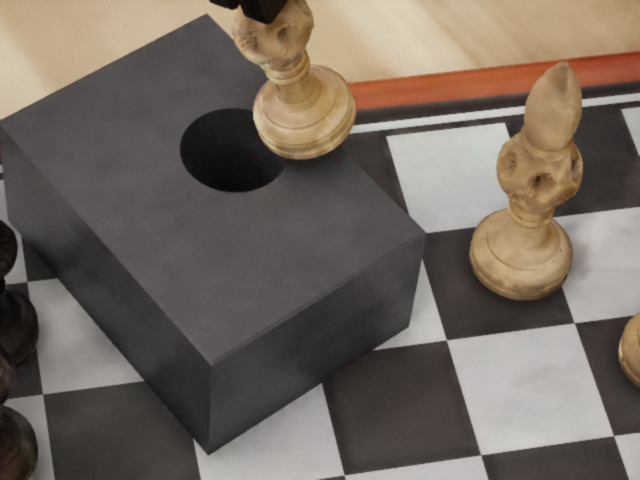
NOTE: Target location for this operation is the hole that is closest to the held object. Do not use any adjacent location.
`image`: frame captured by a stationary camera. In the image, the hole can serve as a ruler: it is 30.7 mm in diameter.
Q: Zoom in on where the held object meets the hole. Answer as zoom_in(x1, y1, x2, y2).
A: zoom_in(130, 0, 520, 390)
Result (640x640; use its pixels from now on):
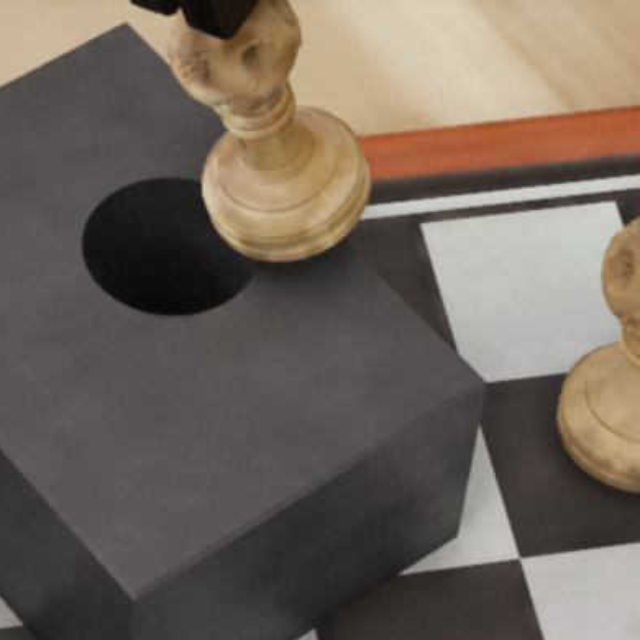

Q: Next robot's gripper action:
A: Swing the held object's upper end 15° right and 7° to the far side, pivoting on its lower end. Shift the held object 19.8 mm left and 5.8 mm to the near side. Then slide it straight in.

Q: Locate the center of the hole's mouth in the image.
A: [171, 245]

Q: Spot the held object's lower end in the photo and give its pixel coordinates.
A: [290, 194]

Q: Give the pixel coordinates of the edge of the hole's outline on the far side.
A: [177, 177]

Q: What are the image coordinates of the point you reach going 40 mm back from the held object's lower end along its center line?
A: [239, 56]

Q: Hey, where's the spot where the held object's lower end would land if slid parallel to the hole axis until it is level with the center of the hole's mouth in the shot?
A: [287, 228]

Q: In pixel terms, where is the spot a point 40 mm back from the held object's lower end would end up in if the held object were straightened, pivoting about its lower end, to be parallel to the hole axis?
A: [306, 33]

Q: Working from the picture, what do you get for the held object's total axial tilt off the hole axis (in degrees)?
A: 17°
